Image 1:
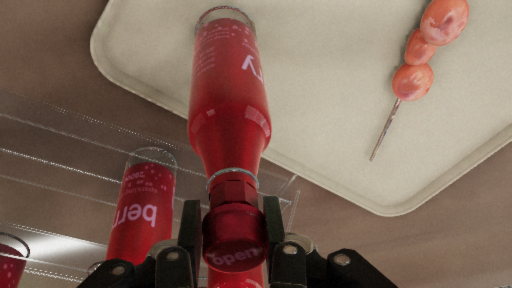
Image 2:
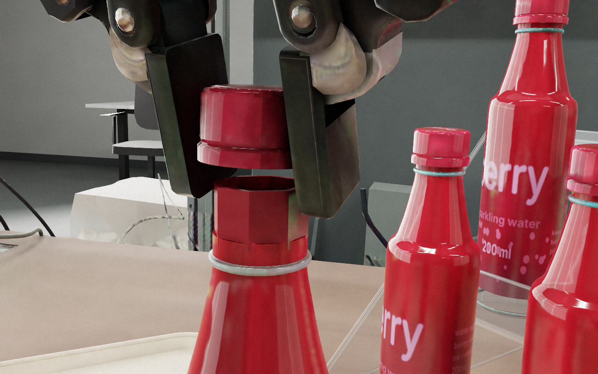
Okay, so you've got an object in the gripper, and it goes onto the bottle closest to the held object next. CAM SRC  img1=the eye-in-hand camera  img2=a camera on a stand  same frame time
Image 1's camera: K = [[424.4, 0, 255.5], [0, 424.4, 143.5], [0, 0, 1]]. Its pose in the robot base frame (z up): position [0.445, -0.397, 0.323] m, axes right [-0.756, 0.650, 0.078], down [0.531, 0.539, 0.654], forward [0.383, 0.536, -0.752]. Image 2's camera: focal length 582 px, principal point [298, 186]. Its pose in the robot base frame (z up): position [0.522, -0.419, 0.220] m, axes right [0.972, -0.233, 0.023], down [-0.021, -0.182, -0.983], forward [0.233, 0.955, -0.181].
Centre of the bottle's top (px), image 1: [234, 216]
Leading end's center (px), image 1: [234, 224]
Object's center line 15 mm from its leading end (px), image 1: [235, 252]
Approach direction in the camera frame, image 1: [-0.08, -0.65, 0.75]
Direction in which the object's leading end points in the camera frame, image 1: [-0.06, -0.67, 0.74]
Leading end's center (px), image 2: [257, 160]
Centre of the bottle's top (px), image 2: [261, 182]
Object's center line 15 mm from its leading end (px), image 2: [259, 98]
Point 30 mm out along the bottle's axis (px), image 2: [262, 58]
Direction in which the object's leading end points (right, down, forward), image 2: [-0.04, 0.98, 0.17]
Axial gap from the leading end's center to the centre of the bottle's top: 5.8 mm
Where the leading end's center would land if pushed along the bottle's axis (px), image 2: [257, 183]
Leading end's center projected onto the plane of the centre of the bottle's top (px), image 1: [233, 214]

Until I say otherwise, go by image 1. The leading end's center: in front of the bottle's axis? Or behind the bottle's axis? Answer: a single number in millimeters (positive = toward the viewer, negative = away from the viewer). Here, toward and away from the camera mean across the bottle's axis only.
+1.8

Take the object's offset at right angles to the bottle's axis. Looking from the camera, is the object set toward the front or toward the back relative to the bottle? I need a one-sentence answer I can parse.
It is set toward the front.

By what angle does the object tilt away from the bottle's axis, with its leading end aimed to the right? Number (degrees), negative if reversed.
+1

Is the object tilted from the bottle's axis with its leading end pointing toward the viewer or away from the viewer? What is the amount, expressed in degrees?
Toward, 1°
